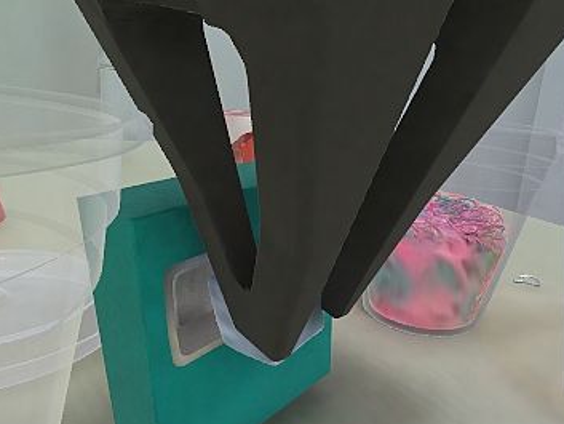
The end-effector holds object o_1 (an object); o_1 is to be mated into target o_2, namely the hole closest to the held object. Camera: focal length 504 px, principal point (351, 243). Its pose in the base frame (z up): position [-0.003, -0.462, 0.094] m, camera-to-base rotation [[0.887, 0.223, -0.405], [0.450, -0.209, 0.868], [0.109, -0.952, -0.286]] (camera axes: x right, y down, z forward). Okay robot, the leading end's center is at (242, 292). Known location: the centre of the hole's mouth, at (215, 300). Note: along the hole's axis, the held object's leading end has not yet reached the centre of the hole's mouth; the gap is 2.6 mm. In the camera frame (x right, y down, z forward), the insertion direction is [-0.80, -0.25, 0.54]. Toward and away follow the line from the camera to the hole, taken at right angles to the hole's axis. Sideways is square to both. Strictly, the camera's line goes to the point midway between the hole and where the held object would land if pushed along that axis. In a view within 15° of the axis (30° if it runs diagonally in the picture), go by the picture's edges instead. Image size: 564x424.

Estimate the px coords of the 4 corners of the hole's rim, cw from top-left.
(170, 274), (248, 245), (251, 321), (179, 360)

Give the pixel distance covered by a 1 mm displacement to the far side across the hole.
3.2

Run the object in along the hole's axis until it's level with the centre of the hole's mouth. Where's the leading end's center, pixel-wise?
(234, 289)

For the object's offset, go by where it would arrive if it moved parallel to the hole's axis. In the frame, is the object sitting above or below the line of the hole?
Above

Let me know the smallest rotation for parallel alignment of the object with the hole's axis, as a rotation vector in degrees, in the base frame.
[0, 3, 2]

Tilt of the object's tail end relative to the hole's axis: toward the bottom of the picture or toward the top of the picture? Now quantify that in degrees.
1.6° up

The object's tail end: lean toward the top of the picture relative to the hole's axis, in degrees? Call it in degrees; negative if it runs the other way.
1.6

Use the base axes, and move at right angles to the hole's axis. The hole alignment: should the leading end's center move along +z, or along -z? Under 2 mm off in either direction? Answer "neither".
neither

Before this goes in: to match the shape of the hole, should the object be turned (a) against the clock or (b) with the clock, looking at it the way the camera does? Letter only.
b

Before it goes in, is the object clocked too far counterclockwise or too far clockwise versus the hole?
counterclockwise

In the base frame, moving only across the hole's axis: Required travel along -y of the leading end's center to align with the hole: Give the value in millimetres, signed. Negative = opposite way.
6

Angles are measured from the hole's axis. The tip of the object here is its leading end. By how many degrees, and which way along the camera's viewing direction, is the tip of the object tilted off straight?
3.1° away from the camera

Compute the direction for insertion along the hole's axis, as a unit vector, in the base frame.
[-0.99, 0.16, 0.00]

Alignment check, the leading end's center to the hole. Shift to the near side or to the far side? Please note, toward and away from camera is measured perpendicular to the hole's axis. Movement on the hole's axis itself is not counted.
Near side

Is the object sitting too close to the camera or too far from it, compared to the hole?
Too far
